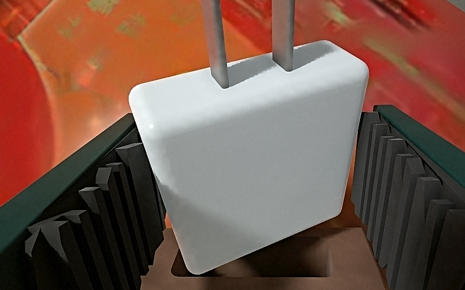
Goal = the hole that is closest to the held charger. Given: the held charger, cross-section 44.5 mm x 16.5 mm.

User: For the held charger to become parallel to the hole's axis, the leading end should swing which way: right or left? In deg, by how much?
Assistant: 1 deg left
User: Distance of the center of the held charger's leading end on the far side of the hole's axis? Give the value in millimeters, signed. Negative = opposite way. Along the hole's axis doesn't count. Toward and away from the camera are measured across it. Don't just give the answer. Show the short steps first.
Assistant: Leading end at (260, 225), hole at (252, 255)
Gap along the axis ≈ 10.7 mm
Pushed straight in, it lands at (261, 255)
Its miss has a component of 0.8 px toward the camera
Scale that way ≈ 2.31 px/mm
Offset = 0.8 / 2.31 = 0.3 mm
So: -0.3
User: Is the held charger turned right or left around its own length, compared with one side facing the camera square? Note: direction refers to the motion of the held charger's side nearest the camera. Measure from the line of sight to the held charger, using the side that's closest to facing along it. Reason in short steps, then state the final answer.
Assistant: Across its leading end, its midline runs from (184, 256) to (326, 198)
Square to the camera, that would run from (182, 229) to (338, 221)
So it's rolled about 23° right
So: right
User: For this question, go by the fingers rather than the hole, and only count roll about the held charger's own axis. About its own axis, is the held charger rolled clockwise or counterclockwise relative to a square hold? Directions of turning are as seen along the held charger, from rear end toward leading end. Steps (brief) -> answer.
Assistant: Across its leading end, its midline runs from (184, 256) to (326, 198)
Square in the fingers, that would run from (182, 227) to (338, 223)
So it's rolled about 25° counterclockwise
So: counterclockwise
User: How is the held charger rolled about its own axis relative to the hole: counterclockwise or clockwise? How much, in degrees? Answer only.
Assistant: 27 deg counterclockwise
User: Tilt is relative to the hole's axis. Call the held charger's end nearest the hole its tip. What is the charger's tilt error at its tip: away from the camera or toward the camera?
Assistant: The tip is off by 16° away from the camera.
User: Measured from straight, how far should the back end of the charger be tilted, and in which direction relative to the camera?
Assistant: 16°, away from the camera
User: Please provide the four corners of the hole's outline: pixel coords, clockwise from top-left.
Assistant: (183, 236), (327, 236), (336, 277), (168, 276)
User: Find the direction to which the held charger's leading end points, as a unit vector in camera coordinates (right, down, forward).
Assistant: [0.04, 0.73, 0.68]
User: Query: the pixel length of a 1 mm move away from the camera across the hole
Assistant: 2.3
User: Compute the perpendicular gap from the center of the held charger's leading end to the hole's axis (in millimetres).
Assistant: 2.5
